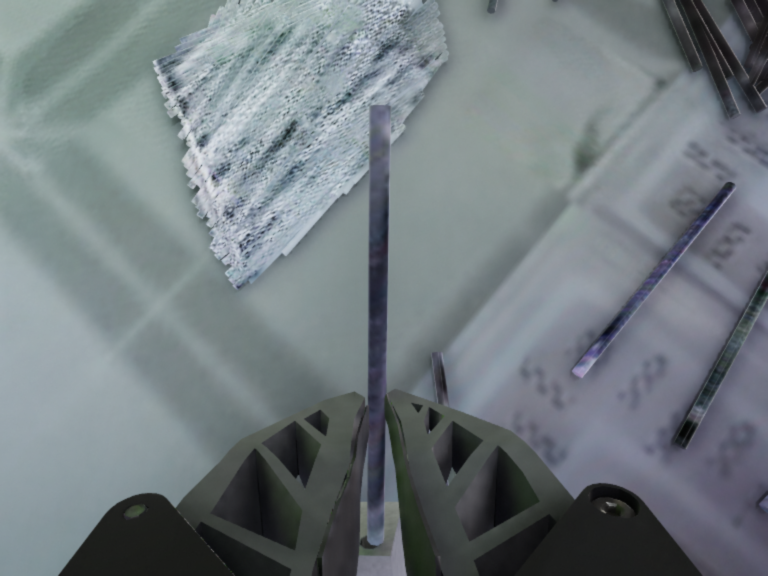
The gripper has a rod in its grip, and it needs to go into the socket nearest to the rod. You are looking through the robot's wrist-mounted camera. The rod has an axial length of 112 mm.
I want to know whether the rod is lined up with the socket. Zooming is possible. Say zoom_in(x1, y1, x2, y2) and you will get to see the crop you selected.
zoom_in(290, 406, 460, 576)
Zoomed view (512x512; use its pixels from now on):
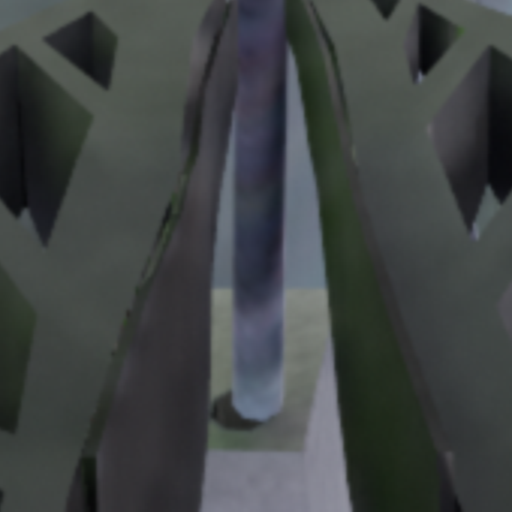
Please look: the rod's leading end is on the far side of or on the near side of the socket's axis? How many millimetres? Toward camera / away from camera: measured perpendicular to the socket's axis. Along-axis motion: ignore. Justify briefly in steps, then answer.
Leading end at [258, 400], socket at [244, 408]
Gap along the axis ≈ 2.6 mm
Pushed straight in, it lands at [260, 427]
Its miss has a component of 21.0 px to the near side
Scale that way ≈ 6.99 px/mm
Offset = 21.0 / 6.99 = 3.0 mm
=> near side, 3.0 mm
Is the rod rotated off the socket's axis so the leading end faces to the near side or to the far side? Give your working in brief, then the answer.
If it were straight, the rod would be seen about 55° from end-on
It's seen about 46° from end-on
Its back end leans 55 - 46 = 9° to the near side, so its leading end points to the far side
=> far side
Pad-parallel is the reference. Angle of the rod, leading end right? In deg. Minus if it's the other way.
-1
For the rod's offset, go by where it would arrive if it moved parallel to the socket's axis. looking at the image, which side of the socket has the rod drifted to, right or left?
right
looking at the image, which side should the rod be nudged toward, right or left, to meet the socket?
left
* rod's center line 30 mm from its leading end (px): [261, 116]
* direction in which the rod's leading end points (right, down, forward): [-0.01, 0.96, 0.28]
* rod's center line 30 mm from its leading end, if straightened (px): [223, 91]
